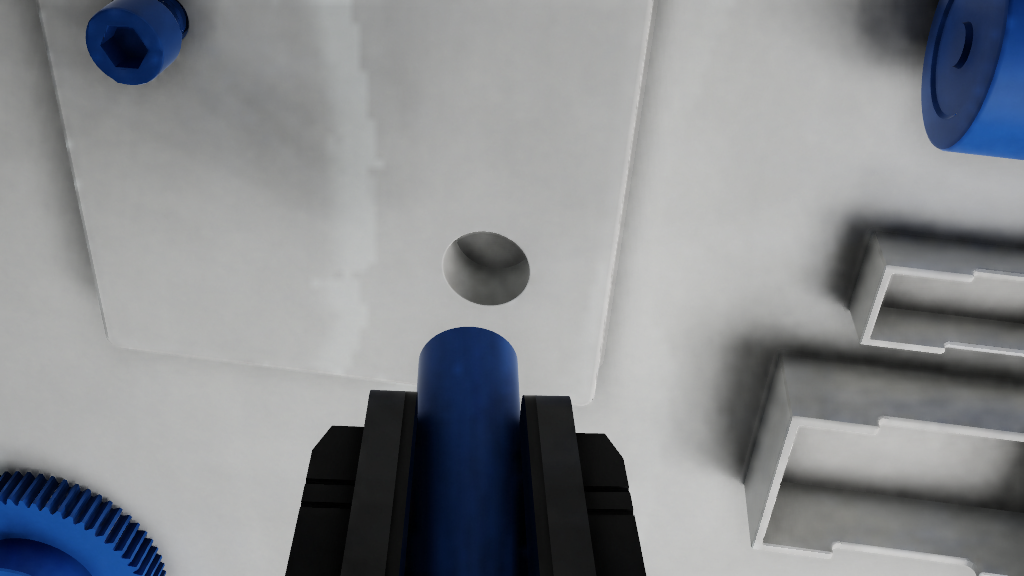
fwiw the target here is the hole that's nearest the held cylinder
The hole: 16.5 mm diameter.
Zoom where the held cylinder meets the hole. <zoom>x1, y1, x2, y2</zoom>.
<zoom>200, 36, 740, 576</zoom>
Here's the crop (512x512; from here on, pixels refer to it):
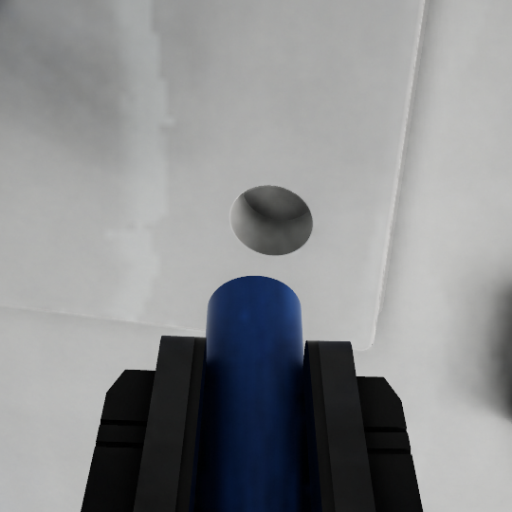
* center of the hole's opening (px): [271, 221]
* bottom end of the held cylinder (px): [254, 309]
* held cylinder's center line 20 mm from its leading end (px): [253, 396]
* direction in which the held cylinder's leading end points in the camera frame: [-0.03, -0.61, 0.79]
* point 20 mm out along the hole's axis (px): [256, 279]
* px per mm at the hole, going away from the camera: 4.1
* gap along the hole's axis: 33.4 mm
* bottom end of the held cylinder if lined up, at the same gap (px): [244, 324]
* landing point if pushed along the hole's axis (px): [279, 207]

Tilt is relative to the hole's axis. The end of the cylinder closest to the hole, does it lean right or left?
It leans left.

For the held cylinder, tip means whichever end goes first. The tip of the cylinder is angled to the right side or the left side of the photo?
It is angled to the left side.

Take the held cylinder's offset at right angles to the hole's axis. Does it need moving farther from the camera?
Yes.

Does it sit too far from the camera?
No.

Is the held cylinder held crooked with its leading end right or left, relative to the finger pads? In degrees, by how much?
0°

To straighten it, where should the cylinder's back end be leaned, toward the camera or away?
It should be leaned toward the camera.

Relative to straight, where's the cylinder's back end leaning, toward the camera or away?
It's leaning away from the camera.
